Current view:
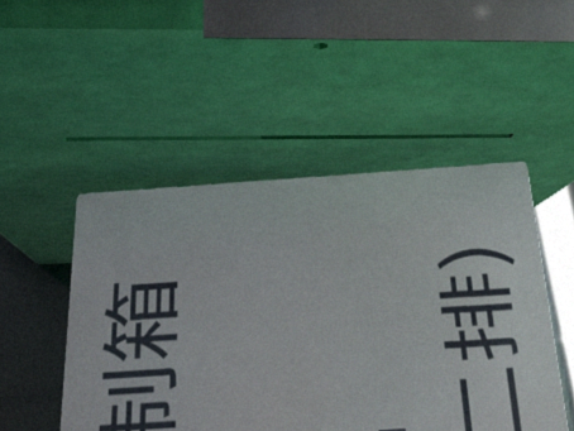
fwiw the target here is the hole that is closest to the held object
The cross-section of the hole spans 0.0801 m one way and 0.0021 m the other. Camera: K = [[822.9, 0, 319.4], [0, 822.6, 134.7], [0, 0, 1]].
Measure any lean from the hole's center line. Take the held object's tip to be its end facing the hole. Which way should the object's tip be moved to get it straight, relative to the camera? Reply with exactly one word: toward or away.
toward
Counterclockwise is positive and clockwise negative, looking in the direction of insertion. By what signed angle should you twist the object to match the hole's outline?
-10.5°
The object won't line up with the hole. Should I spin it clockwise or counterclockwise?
Spin it 10.5° clockwise.
